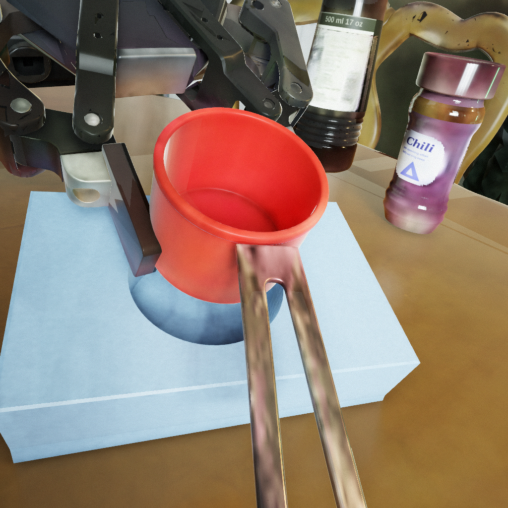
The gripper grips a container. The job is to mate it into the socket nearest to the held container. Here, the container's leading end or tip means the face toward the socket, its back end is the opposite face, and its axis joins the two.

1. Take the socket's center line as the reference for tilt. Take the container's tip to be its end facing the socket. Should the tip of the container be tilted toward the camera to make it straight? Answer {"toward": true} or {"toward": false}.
{"toward": true}

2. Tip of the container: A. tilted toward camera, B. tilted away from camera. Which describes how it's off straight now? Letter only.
B

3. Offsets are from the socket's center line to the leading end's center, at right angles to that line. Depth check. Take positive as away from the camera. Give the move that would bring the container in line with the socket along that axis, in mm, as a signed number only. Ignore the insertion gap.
-8.0

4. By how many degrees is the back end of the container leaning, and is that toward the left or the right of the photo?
4°, toward the right.

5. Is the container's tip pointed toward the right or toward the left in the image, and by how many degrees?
Toward the left, 4°

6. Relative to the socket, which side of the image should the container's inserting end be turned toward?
Right
